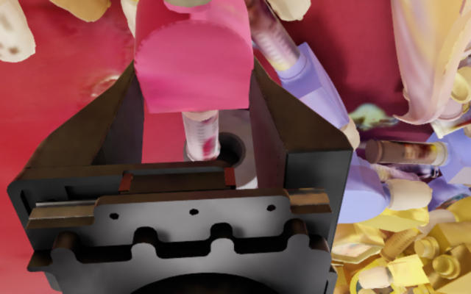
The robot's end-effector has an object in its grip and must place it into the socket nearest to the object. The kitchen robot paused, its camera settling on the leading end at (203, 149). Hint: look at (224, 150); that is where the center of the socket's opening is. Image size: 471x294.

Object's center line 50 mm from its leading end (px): (200, 112)
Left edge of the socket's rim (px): (207, 151)
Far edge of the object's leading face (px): (203, 134)
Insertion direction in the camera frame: [-0.05, 0.43, 0.90]
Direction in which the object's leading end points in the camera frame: [-0.04, 0.43, 0.90]
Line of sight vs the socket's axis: 25.0 degrees
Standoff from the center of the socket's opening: 1 mm
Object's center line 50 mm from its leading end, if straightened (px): (200, 111)
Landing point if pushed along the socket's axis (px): (203, 149)
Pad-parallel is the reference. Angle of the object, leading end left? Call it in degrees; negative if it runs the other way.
-0.3
